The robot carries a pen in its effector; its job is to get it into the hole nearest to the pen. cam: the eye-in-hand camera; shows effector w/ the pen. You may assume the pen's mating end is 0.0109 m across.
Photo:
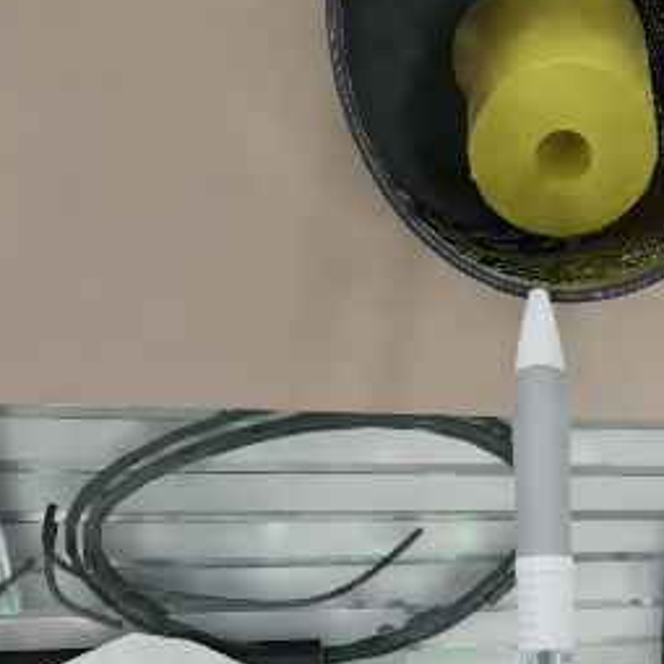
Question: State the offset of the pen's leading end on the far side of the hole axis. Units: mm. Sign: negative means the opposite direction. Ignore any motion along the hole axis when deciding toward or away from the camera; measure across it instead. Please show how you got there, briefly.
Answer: Leading end at [538, 291], hole at [563, 157]
Gap along the axis ≈ 41.1 mm
Pushed straight in, it lands at [533, 146]
Its miss has a component of 12.3 px towards the camera
Scale that way ≈ 4.44 px/mm
Offset = 12.3 / 4.44 = 2.8 mm
=> -2.8

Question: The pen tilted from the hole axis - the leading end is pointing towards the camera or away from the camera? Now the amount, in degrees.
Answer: towards, 23°
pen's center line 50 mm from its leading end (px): [544, 556]
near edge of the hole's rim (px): [562, 129]
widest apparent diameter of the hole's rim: 58 px
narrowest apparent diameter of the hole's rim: 53 px
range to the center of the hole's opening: 20.8 cm
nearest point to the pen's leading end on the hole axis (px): [571, 301]
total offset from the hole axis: 6.8 mm
